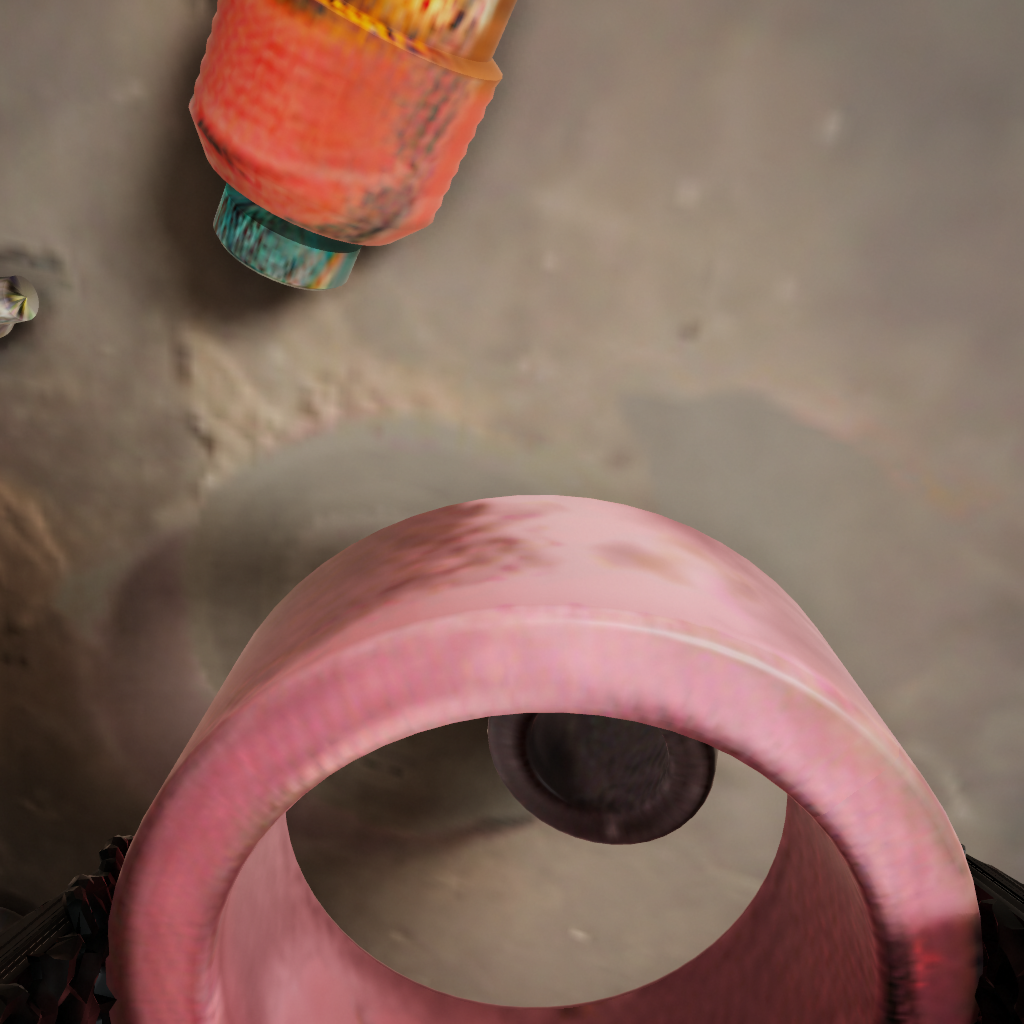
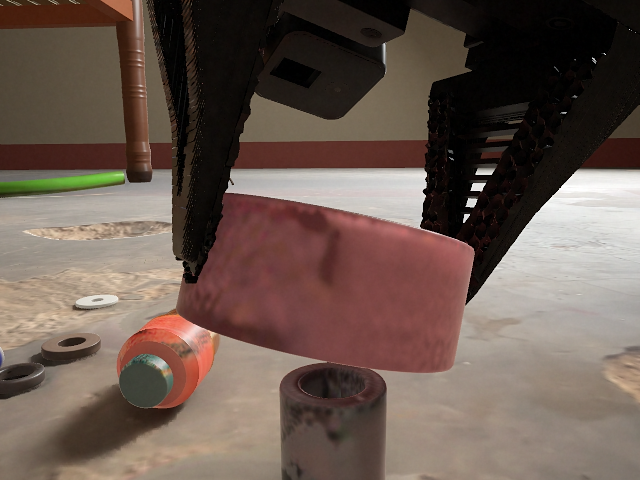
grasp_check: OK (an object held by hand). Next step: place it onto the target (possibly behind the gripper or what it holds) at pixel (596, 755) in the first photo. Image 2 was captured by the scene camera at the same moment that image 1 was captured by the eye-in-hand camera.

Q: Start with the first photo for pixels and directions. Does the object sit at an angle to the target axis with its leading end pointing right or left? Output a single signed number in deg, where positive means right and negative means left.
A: -13.6
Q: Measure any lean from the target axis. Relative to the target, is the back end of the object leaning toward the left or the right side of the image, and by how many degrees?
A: Toward the right side, 13.6 degrees
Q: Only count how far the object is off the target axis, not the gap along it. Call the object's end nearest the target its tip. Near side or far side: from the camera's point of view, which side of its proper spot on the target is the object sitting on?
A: Near side
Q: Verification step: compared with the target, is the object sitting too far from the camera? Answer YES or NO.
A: NO
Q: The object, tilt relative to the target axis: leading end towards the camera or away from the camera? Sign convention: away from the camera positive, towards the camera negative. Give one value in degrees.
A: 10.4
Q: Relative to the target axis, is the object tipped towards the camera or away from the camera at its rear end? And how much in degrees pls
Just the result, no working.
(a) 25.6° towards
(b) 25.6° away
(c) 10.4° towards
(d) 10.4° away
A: c
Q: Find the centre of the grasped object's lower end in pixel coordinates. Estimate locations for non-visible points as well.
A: (535,803)
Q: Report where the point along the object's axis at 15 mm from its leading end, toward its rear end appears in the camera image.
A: (539,897)
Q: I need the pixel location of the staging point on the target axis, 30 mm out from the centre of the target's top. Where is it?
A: (532,954)
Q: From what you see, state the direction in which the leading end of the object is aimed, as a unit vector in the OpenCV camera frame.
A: [0.00, -0.30, 0.95]
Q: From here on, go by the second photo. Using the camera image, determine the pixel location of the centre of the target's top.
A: (332,382)
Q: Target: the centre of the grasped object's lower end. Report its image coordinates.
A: (314,334)
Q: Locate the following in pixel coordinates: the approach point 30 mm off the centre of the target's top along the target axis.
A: (332,268)
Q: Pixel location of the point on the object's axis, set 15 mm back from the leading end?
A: (325,277)
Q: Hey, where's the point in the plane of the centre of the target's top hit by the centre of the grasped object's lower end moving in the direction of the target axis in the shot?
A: (314,381)
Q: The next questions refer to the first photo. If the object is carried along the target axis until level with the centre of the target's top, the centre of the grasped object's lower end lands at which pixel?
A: (562,733)
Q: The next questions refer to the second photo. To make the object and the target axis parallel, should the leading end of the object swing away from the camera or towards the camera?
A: Away
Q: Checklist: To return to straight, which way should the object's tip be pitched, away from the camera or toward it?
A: The tip should be pitched 12.4° away from the camera.
